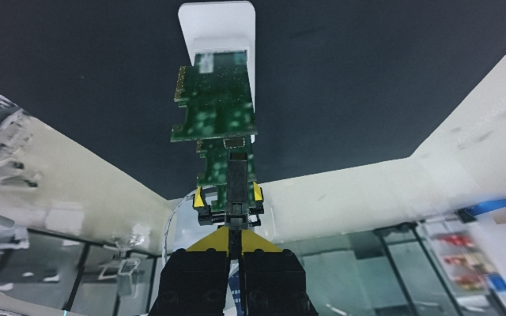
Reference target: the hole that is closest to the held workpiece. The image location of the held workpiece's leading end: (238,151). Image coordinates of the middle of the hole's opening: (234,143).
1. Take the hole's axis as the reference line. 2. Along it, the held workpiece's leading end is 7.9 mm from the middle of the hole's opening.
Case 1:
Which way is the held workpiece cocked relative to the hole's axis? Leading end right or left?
right
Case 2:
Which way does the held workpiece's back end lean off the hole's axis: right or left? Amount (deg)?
5° left
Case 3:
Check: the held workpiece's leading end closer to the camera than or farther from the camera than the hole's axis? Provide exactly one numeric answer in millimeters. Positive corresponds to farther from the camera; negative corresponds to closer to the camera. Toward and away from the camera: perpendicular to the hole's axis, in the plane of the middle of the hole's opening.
0
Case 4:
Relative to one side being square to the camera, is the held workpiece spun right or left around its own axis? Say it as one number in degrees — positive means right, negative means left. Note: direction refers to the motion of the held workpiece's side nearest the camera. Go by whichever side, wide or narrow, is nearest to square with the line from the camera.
-2
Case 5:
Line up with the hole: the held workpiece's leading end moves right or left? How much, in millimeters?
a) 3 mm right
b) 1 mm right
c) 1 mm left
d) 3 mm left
d
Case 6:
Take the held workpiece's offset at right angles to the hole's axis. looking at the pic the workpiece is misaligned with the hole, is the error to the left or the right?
to the right
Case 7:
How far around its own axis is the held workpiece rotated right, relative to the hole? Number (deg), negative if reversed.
3
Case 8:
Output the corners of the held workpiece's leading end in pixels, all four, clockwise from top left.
(228,147), (248,148), (247,154), (229,154)
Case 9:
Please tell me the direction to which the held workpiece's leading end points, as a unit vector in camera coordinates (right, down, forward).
[-0.02, -0.83, 0.56]
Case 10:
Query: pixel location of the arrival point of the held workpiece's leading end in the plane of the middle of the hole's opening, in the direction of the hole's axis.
(238,143)
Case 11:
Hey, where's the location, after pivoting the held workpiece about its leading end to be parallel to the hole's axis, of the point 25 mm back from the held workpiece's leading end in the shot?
(241,182)
